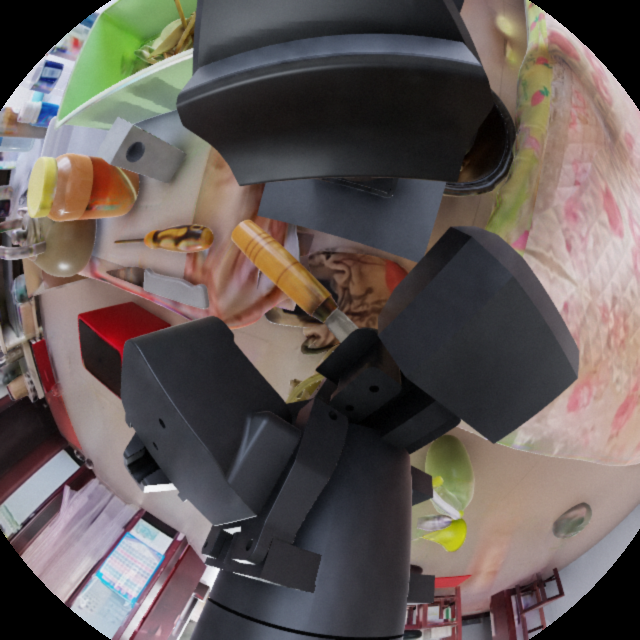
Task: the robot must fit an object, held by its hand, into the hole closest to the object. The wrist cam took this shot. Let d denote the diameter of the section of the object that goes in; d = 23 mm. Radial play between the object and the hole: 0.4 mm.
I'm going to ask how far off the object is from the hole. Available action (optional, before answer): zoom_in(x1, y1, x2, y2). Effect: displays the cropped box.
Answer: zoom_in(80, 30, 410, 360)
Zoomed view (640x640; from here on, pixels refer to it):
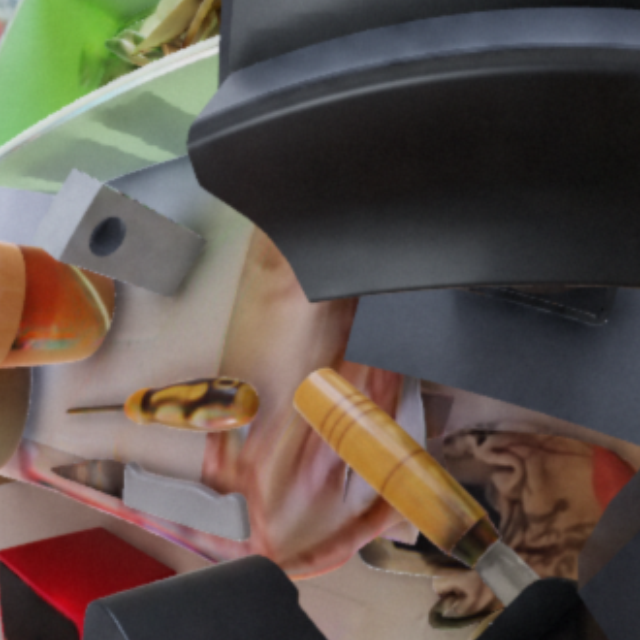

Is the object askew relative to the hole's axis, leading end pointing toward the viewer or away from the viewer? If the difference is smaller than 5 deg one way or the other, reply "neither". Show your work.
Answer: If it were straight, the object would be seen about 67° from end-on
It's seen about 58° from end-on
Its back end leans 67 - 58 = 9° toward the viewer, so its leading end points away from the viewer
So: away

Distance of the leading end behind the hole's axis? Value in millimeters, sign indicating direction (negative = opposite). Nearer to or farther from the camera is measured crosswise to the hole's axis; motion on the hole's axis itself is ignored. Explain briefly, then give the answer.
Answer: Leading end at (314, 389), hole at (108, 236)
Gap along the axis ≈ 167.0 mm
Pushed straight in, it lands at (102, 236)
Its miss has a component of 4.6 px toward the viewer
Scale that way ≈ 1.29 px/mm
Offset = 4.6 / 1.29 = 3.6 mm
So: -3.6

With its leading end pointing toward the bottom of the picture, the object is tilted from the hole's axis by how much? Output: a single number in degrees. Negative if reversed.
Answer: -5

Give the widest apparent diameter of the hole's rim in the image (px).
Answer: 45

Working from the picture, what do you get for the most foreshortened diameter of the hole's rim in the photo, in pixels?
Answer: 31

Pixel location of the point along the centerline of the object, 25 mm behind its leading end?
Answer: (355, 427)

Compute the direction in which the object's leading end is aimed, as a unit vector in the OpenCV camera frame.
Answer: [-0.71, -0.69, 0.11]
